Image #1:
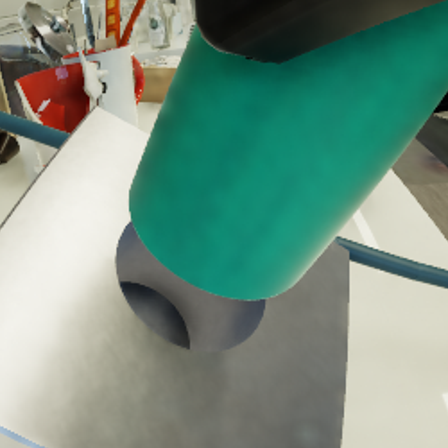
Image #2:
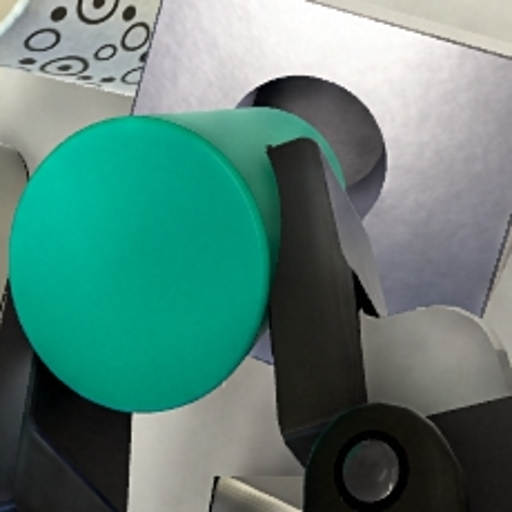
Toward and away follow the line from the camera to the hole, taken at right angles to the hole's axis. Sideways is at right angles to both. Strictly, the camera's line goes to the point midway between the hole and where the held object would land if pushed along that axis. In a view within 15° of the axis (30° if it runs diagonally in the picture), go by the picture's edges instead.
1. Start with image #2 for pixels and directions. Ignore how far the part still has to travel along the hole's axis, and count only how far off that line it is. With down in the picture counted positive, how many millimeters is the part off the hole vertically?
2.5 mm

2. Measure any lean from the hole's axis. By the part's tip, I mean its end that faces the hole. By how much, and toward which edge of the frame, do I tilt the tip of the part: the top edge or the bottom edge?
8.2° toward the top edge

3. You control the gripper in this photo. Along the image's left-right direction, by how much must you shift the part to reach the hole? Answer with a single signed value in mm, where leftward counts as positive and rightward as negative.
-5.1 mm

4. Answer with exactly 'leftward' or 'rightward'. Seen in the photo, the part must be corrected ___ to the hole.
rightward

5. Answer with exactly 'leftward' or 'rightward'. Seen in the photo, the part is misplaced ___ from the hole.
leftward

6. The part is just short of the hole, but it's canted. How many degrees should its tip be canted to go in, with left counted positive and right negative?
+5.1°
